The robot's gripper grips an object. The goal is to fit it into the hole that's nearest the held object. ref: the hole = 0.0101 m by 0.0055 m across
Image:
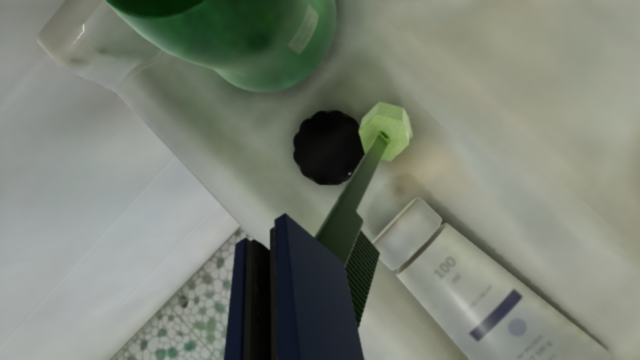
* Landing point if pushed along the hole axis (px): [381, 140]
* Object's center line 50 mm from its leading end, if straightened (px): [376, 170]

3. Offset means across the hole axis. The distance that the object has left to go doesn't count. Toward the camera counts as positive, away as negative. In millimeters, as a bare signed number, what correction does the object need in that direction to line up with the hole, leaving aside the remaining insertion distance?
2
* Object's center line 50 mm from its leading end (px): [370, 161]

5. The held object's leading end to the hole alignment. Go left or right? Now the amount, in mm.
Right, 1 mm

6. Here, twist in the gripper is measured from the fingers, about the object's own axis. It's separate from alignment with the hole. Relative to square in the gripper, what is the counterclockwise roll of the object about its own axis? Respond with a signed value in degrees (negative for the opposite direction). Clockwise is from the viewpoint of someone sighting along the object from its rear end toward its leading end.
5.1

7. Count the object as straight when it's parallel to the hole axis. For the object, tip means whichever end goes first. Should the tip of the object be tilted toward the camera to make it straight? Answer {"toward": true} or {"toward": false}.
{"toward": true}
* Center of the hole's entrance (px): [383, 138]
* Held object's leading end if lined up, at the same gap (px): [383, 138]
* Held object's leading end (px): [381, 140]

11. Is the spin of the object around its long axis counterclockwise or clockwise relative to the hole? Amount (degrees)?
Clockwise, 5.4°

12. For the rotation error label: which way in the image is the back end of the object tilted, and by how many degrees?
Left, 4.4°

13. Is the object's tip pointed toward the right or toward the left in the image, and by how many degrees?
Toward the right, 4.4°
